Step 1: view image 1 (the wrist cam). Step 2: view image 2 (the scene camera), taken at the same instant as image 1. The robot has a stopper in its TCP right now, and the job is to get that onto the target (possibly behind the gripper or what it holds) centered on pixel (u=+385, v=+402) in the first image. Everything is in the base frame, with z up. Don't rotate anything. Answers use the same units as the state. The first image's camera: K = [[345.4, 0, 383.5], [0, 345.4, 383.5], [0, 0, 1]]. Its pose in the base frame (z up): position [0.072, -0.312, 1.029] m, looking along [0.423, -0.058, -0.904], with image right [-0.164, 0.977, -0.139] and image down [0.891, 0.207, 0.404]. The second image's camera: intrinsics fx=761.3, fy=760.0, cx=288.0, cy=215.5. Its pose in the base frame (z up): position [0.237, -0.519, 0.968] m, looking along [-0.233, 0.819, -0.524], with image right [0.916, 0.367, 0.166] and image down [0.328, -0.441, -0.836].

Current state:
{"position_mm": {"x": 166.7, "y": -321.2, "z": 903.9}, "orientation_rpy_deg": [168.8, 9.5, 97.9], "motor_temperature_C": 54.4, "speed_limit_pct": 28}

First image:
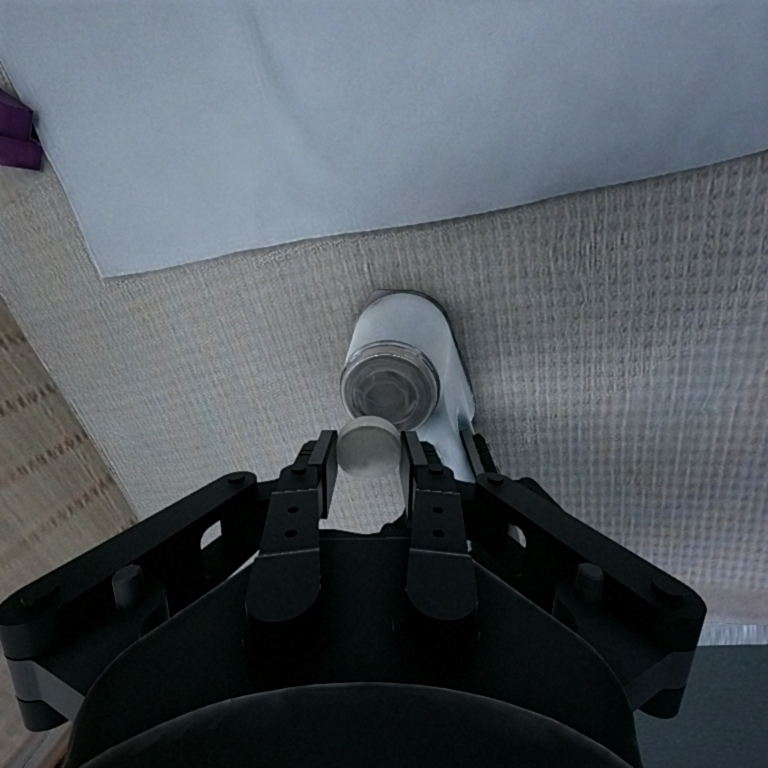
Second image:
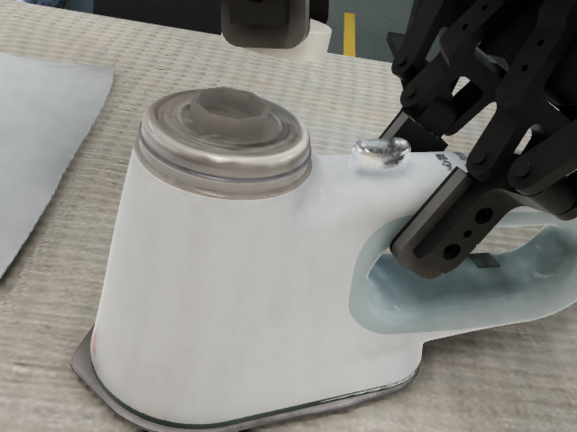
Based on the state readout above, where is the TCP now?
{"x": 166.7, "y": -321.2, "z": 903.9}
